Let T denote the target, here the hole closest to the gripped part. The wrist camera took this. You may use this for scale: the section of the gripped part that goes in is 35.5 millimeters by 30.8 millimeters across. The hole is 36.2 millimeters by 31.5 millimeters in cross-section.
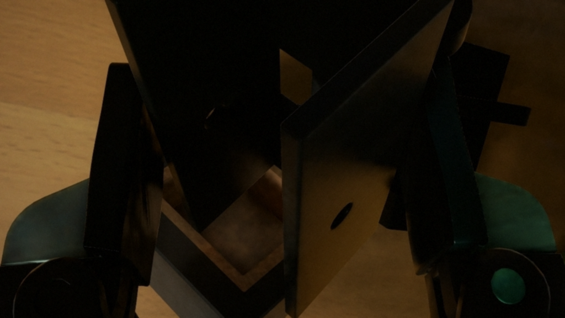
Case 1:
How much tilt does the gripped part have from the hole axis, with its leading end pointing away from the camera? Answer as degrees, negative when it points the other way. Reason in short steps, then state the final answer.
If it were straight, the gripped part would be seen about 36° from end-on
It's seen about 24° from end-on
Its tail end leans 36 - 24 = 12° towards the camera, so its leading end points away from the camera
=> 12
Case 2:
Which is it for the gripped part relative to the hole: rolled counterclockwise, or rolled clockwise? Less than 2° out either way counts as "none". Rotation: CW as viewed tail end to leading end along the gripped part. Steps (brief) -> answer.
Across its leading end, its midline runs from (233,187) to (337,274)
Matched to the hole, that would run from (234,186) to (336,275)
So it's rolled about 1° counterclockwise
=> none
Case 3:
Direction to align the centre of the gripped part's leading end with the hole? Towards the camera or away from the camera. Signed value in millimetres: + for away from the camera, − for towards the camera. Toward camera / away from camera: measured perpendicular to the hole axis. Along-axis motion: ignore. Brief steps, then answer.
Leading end at (283,228), hole at (237,200)
Gap along the axis ≈ 10.1 mm
Pushed straight in, it lands at (275,249)
Its miss has a component of 37.5 px towards the camera
Scale that way ≈ 2.99 px/mm
Offset = 37.5 / 2.99 = 12.5 mm
=> 12.5
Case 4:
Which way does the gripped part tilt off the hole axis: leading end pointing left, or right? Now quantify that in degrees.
10° right
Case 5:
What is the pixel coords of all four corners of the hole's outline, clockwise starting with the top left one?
(152,187), (233,137), (320,211), (243,276)
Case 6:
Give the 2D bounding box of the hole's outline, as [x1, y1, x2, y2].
[152, 137, 320, 276]
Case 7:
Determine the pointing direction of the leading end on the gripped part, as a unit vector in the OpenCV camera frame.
[0.02, 0.52, 0.85]
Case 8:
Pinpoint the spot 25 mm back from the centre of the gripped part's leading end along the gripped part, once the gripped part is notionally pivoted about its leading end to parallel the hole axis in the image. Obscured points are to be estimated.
(306,165)
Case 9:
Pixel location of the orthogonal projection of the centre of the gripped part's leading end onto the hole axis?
(243,177)
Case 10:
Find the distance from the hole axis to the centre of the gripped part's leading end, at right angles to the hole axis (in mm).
18.6
